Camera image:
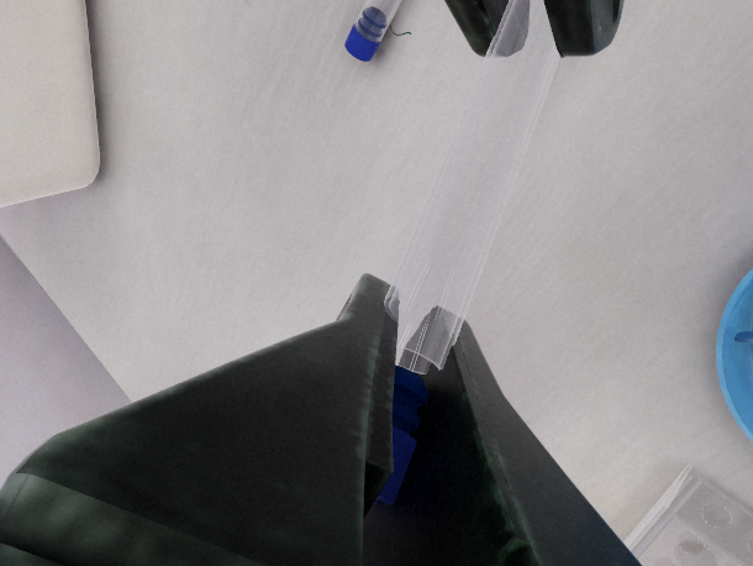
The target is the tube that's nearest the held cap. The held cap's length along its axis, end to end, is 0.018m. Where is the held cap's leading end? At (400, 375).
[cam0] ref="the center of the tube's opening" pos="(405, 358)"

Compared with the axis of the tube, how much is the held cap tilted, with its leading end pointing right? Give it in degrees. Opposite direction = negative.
0

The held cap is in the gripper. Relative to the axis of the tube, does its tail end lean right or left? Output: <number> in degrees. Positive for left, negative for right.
0

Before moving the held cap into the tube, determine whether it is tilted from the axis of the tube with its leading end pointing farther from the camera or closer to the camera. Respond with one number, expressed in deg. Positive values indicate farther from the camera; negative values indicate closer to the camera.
6

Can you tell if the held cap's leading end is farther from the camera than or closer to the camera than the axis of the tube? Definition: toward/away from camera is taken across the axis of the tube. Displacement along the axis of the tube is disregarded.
Farther

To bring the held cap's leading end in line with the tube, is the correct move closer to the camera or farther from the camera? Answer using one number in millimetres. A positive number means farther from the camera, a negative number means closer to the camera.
-1.7

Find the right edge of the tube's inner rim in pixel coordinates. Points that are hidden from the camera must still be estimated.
(438, 371)

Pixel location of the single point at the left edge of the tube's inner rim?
(371, 345)

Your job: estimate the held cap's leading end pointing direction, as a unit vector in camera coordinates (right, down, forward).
[0.34, -0.87, 0.35]

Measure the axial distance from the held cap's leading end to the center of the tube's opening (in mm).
2.2 mm

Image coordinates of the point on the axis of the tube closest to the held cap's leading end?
(399, 372)

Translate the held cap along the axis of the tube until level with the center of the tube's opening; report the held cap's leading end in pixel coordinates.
(405, 362)
